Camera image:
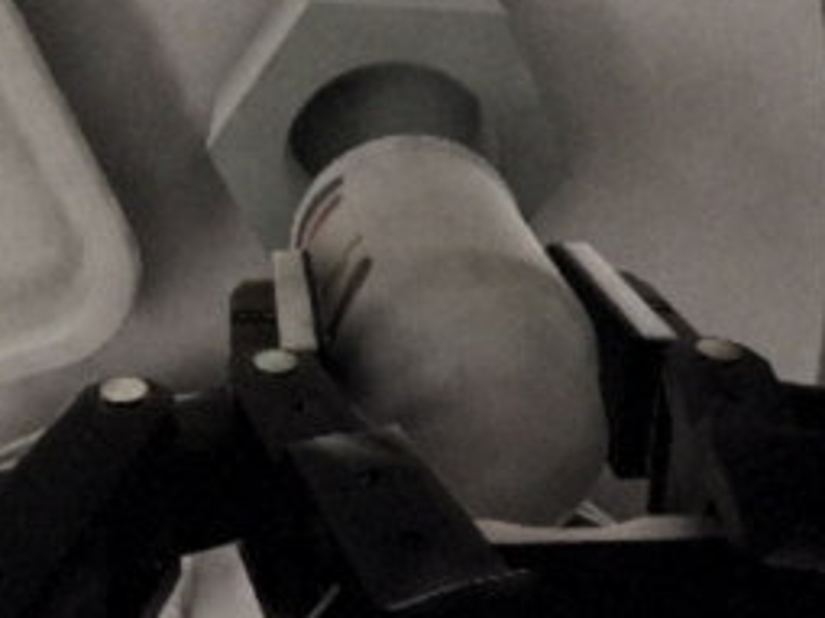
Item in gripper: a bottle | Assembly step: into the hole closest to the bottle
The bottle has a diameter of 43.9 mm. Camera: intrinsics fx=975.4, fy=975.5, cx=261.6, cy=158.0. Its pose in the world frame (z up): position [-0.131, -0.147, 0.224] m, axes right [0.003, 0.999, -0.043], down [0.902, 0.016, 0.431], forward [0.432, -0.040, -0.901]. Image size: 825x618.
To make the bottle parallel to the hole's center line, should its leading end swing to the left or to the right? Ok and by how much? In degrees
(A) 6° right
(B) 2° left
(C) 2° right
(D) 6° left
A
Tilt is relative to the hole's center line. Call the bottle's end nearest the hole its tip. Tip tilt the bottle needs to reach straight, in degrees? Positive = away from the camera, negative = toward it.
-7°
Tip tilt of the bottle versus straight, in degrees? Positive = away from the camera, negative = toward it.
+7°
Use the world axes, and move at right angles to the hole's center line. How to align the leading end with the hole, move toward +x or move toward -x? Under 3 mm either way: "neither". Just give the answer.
-x
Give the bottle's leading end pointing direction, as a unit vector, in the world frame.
[0.14, -0.07, -0.99]
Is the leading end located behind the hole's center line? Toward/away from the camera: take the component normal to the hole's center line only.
yes
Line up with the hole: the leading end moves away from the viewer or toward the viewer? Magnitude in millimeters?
toward, 4 mm
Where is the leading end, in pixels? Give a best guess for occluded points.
(404, 242)
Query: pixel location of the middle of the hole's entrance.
(389, 163)
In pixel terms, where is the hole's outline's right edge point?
(497, 144)
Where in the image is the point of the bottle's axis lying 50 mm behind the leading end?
(462, 377)
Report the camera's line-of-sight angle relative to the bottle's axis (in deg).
25°
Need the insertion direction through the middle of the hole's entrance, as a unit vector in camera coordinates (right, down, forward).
[0.04, -0.43, 0.90]
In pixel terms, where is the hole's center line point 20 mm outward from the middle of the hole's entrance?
(397, 207)
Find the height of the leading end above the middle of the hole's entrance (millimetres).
27 mm
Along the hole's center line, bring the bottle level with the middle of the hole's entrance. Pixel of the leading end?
(393, 180)
